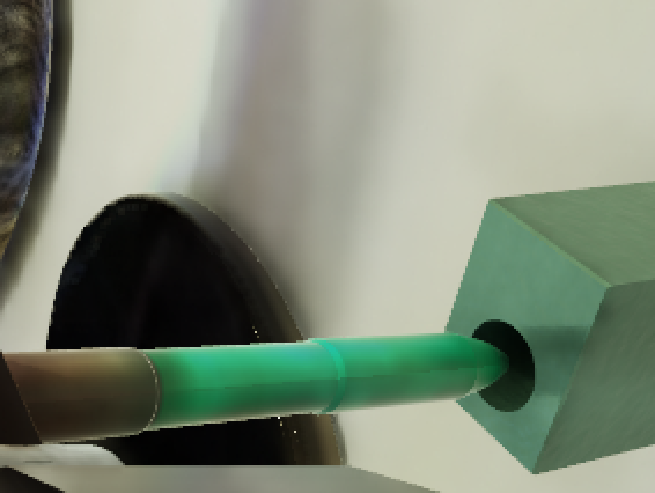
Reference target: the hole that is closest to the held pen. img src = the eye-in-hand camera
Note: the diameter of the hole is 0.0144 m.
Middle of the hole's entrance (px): (500, 365)
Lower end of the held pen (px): (501, 362)
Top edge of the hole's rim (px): (489, 320)
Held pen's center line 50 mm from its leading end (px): (273, 379)
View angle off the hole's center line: 47°
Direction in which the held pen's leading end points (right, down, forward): [0.78, 0.03, 0.63]
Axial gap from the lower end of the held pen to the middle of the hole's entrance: 1 mm
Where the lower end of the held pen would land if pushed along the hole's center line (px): (507, 361)
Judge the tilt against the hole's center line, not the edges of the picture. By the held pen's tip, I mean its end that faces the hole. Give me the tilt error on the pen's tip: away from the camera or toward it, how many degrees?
Away from the camera, 13°
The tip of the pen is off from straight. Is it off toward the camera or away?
away
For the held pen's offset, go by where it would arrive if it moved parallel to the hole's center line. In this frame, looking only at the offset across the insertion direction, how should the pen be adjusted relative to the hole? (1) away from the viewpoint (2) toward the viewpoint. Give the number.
1
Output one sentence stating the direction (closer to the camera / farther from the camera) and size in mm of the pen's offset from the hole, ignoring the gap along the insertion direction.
The pen is 2 mm closer to the camera.
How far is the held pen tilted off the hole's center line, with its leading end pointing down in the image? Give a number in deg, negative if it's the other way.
4
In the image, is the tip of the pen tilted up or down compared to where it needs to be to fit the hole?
down
